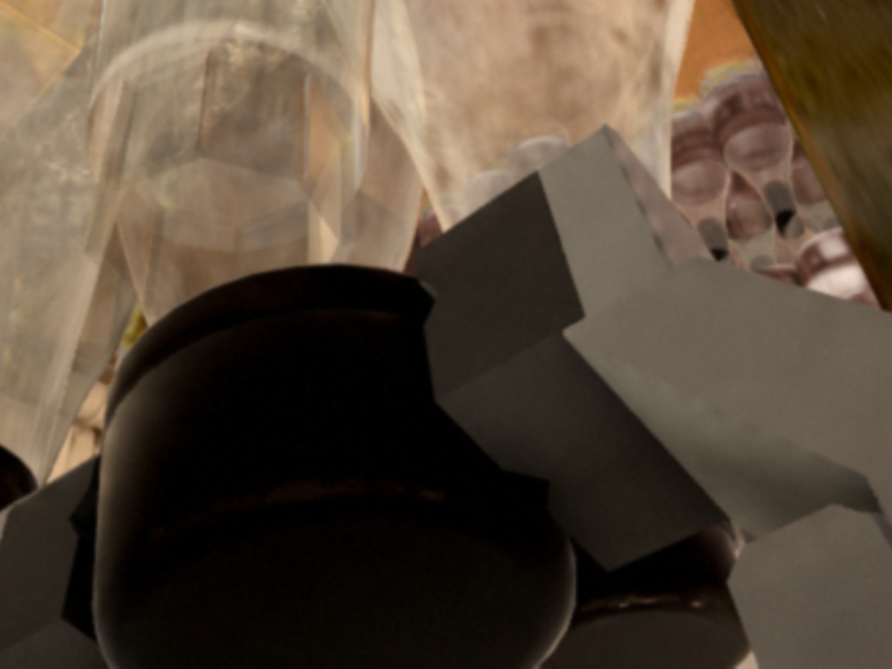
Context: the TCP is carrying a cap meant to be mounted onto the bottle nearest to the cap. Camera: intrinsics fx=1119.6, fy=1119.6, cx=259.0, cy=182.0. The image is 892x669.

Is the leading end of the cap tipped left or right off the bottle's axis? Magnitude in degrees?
5 degrees left
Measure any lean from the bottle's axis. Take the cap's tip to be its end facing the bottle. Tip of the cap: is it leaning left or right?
Left.
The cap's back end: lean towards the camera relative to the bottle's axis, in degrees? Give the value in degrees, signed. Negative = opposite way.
+5
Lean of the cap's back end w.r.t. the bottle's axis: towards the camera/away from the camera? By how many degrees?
5 degrees towards
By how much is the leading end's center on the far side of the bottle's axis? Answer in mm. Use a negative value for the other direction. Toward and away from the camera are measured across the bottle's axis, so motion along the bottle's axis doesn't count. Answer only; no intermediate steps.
-5
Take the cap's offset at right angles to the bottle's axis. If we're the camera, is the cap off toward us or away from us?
toward us
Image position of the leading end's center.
[311, 413]
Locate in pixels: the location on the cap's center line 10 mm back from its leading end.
[326, 531]
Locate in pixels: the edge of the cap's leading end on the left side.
[104, 417]
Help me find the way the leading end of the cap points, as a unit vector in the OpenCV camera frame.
[-0.06, -0.62, 0.78]
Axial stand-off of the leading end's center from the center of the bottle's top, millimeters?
21 mm
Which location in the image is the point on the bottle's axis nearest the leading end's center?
[200, 448]
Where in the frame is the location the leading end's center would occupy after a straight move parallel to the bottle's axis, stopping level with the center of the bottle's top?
[312, 210]
